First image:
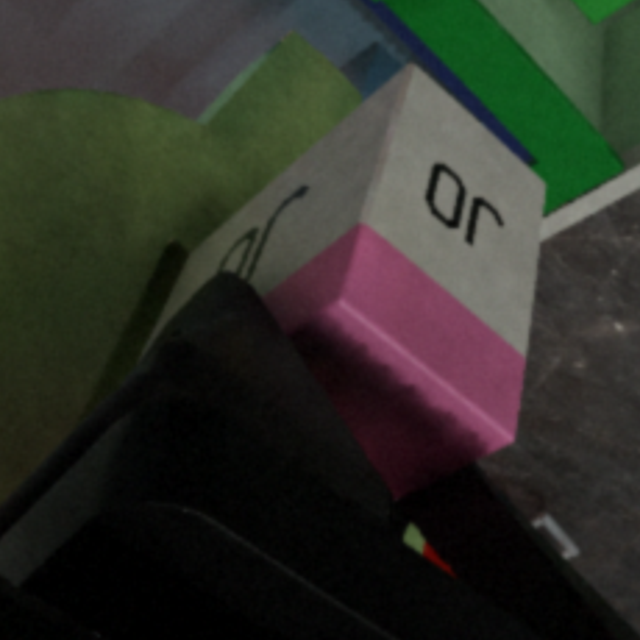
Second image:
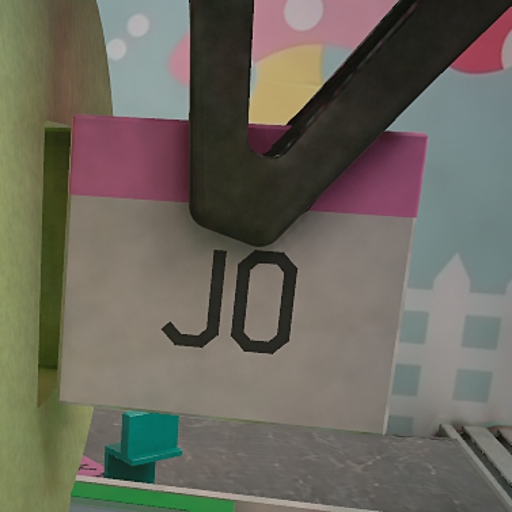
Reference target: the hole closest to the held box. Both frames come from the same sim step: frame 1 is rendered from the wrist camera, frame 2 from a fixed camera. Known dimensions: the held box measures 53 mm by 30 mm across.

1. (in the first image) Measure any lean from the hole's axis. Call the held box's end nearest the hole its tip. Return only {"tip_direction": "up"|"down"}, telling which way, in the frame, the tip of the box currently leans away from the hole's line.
{"tip_direction": "down"}
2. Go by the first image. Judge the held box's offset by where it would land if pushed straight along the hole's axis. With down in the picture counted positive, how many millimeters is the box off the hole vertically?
3.5 mm
